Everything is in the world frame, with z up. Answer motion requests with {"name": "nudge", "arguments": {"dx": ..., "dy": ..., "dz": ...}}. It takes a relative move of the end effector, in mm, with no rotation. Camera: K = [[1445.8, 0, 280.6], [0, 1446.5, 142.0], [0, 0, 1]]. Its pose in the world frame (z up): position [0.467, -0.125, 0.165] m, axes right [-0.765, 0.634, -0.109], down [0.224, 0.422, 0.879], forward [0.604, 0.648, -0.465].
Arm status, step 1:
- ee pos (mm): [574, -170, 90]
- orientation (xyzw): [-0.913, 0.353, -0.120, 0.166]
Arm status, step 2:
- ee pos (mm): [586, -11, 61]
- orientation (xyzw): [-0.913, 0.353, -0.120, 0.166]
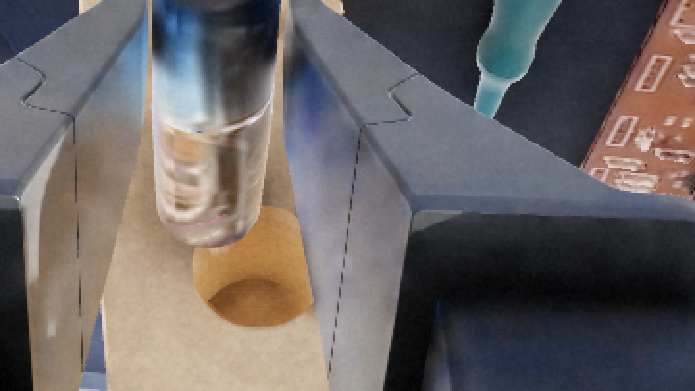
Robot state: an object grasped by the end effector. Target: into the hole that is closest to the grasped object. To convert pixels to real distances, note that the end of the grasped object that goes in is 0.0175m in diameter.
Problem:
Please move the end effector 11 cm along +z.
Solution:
{"name": "nudge", "arguments": {"dx": 0, "dy": 0, "dz": 110}}
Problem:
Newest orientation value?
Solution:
[-0.913, 0.353, -0.120, 0.166]
